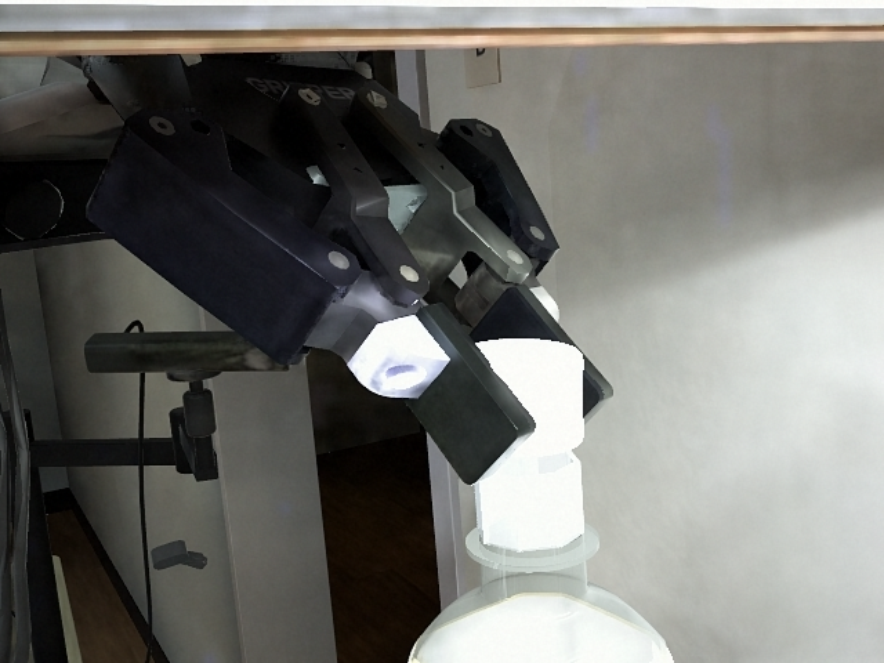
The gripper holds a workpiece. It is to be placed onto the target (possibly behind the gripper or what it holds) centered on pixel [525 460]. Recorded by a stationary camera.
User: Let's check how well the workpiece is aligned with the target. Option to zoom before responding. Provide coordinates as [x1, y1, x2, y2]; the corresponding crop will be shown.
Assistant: [440, 320, 640, 520]
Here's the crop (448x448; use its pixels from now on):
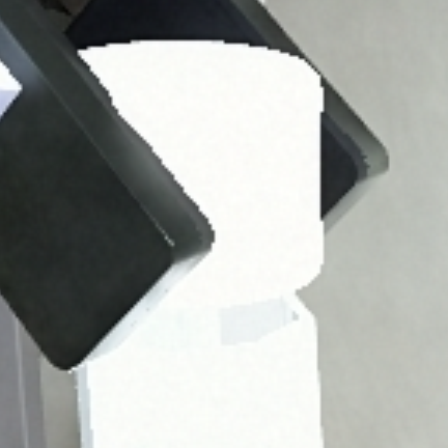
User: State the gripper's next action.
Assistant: Tilt the workpiece's top 4° left, pivoting on its lower end. Shift the workpiece 1.5 mm right and 1.1 mm toward the camera. Then push it straight on.
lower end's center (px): x=173, y=262
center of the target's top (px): x=191, y=316
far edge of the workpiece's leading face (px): x=171, y=221
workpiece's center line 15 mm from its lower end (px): x=174, y=127
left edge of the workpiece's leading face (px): x=26, y=260
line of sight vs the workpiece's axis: 73°
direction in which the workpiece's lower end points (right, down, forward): [0.00, 0.98, 0.19]
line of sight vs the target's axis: 72°
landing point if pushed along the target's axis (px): x=176, y=313
